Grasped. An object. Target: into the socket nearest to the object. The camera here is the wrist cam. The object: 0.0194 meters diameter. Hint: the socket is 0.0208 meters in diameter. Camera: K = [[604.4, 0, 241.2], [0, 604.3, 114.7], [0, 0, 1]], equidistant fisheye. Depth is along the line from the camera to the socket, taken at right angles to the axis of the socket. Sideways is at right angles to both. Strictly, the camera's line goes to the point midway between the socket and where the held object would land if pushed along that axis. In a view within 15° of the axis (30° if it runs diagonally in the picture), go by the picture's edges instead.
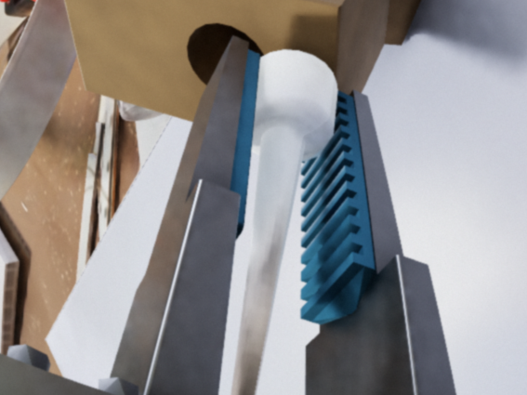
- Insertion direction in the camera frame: [0.42, -0.61, 0.67]
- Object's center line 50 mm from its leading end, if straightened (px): [172, 270]
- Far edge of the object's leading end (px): [270, 113]
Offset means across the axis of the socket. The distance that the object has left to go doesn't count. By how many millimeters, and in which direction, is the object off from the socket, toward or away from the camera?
13 mm toward the camera
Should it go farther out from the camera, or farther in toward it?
Farther out from the camera, 13 mm.
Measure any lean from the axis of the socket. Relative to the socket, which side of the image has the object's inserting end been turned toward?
Left
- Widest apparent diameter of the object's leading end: 92 px
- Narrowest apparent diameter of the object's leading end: 69 px
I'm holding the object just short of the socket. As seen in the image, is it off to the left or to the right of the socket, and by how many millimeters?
To the right, 14 mm
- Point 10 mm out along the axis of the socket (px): [206, 87]
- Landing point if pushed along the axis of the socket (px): [303, 66]
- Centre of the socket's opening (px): [226, 62]
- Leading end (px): [291, 85]
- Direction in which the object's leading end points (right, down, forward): [0.15, -0.70, 0.70]
